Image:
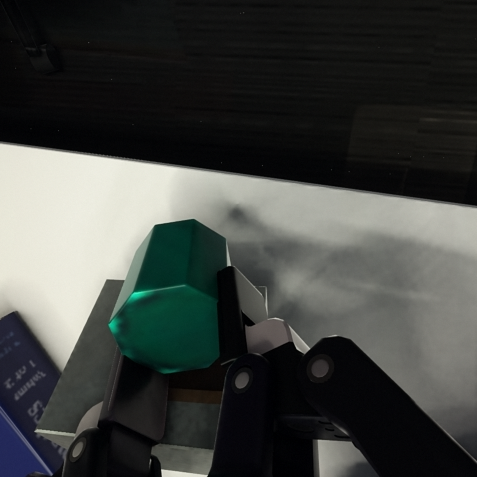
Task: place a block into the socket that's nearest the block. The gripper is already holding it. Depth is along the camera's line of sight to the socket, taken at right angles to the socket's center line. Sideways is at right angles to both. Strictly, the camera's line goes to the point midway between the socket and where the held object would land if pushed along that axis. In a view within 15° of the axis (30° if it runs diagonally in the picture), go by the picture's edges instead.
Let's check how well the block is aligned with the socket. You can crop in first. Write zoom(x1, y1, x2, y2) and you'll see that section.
zoom(40, 180, 330, 470)
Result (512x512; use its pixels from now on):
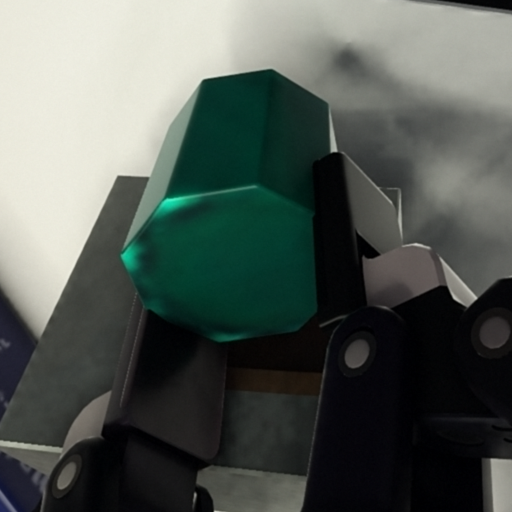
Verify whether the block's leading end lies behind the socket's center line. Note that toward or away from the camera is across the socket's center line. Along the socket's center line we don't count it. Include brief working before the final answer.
Leading end at (265, 260), socket at (277, 281)
Gap along the axis ≈ 13.8 mm
Pushed straight in, it lands at (275, 289)
Its miss has a component of 6.4 px toward the viewer
Scale that way ≈ 3.7 px/mm
Offset = 6.4 / 3.7 = 1.7 mm
Answer: No
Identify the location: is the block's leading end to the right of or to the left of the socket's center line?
Left
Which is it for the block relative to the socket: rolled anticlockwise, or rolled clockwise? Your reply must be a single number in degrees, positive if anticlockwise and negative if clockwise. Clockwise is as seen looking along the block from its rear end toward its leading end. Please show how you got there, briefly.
Across its leading end, its midline runs from (224, 265) to (306, 255)
Matched to the socket, that would run from (226, 259) to (305, 261)
So it's rolled about 11° anticlockwise
Answer: 11
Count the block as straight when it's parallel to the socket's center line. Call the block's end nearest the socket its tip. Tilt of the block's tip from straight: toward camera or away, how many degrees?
Toward, 13°
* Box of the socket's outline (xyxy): [173, 204, 367, 378]
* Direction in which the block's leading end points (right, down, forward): [0.13, 0.83, 0.55]
